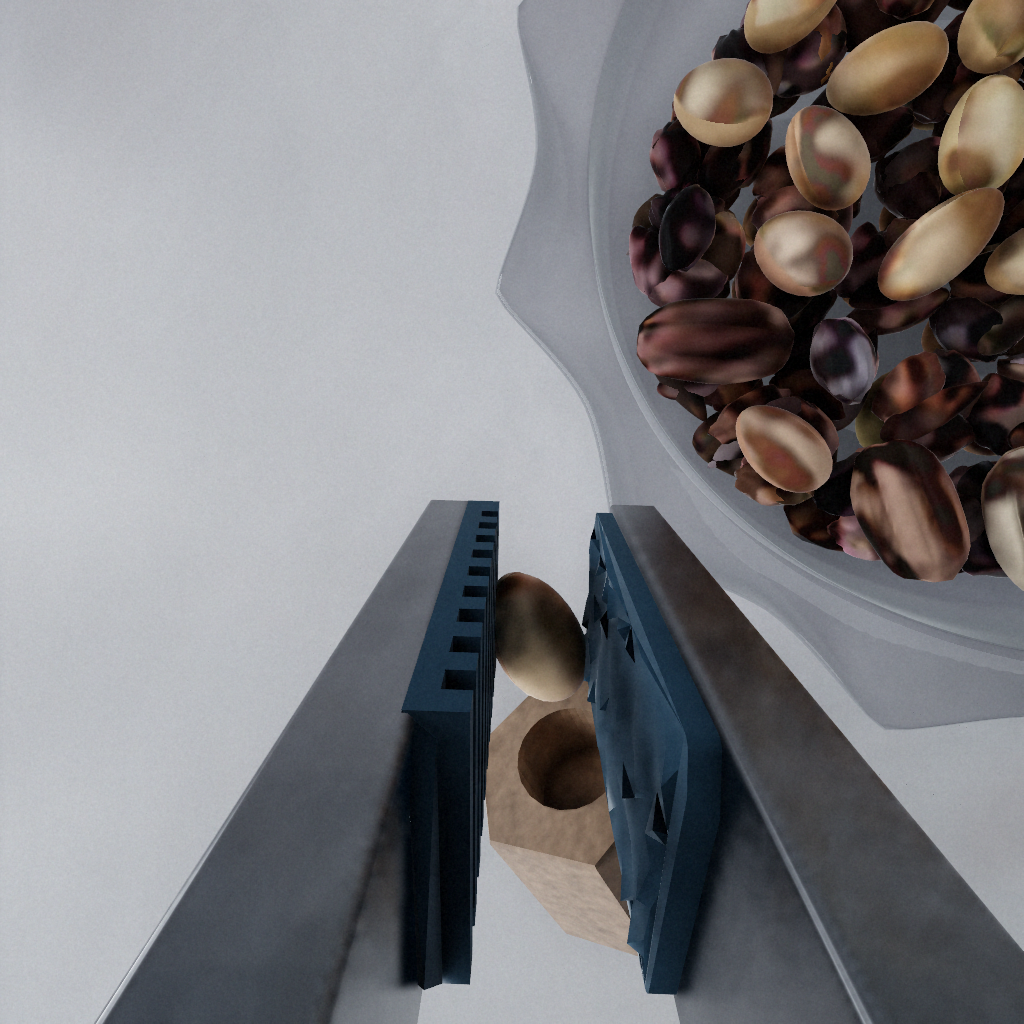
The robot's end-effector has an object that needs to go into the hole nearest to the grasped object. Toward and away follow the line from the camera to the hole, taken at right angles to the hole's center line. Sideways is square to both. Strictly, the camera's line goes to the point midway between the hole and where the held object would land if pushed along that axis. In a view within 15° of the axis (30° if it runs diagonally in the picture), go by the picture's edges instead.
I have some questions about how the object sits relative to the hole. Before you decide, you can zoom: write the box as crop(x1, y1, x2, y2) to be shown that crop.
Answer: crop(400, 510, 810, 920)
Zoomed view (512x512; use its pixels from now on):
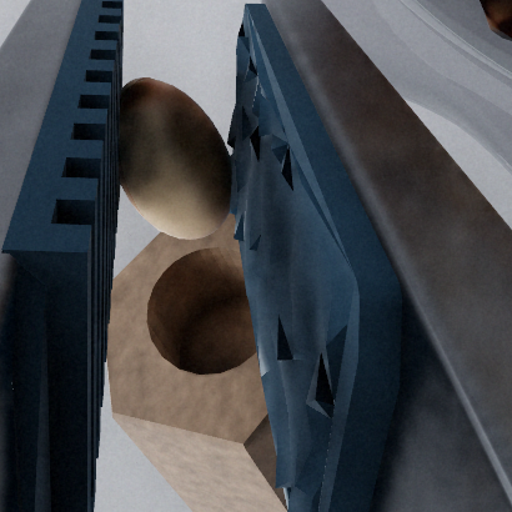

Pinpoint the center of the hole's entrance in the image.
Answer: (207, 306)

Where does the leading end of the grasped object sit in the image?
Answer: (200, 225)

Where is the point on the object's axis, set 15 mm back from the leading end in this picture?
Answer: (154, 123)

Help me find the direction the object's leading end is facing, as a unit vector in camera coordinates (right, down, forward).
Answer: [0.37, 0.85, 0.37]

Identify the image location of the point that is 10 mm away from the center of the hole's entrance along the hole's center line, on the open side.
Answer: (180, 261)

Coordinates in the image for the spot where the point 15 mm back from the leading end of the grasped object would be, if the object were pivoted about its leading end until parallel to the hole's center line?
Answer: (152, 137)

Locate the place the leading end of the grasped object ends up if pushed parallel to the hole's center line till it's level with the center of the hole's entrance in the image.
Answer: (243, 303)

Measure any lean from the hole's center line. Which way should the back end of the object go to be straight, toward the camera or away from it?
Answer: Toward the camera, by 7°.

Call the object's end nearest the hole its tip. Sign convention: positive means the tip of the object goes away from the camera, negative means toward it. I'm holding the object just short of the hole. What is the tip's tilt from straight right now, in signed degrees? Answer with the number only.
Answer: -7

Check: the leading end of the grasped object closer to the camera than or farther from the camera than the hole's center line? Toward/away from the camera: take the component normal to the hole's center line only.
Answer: closer
